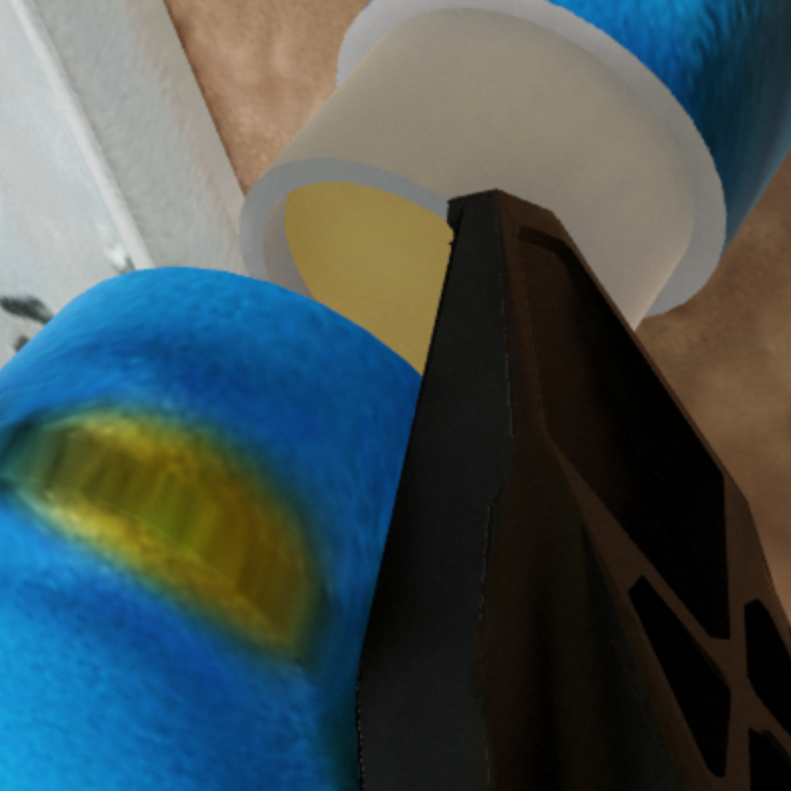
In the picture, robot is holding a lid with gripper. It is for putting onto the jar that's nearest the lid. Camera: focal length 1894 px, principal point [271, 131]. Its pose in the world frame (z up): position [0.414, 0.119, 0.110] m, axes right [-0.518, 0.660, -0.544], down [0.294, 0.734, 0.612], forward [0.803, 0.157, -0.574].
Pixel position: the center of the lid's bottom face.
[267, 500]

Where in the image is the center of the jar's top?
[404, 313]

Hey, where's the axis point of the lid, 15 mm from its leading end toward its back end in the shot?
[137, 670]

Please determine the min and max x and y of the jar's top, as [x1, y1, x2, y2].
[238, 159, 583, 456]

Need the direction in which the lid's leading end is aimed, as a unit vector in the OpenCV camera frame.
[0.46, -0.46, 0.76]

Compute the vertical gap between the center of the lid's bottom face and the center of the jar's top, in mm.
20 mm

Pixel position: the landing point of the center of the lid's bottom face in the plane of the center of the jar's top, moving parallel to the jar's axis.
[436, 276]

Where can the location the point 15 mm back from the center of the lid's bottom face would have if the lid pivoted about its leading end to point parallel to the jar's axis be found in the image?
[118, 698]

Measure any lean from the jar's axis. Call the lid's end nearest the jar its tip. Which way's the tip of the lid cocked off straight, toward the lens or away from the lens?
Away

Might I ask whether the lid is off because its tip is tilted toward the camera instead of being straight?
No

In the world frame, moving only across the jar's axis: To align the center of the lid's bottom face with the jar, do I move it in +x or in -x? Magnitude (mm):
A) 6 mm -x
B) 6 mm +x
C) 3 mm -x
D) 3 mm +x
B

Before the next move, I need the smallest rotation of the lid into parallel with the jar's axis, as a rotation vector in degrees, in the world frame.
[-5, 14, 0]

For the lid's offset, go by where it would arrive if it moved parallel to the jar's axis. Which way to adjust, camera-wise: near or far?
Far.

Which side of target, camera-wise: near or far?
Near.

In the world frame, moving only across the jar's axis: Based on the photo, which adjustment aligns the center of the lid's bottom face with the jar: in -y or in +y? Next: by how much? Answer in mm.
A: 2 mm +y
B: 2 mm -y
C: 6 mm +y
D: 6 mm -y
A

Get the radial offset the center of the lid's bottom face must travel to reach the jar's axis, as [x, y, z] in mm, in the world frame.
[5.6, 1.7, 0.0]

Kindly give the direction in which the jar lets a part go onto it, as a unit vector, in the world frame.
[0.00, 0.00, -1.00]
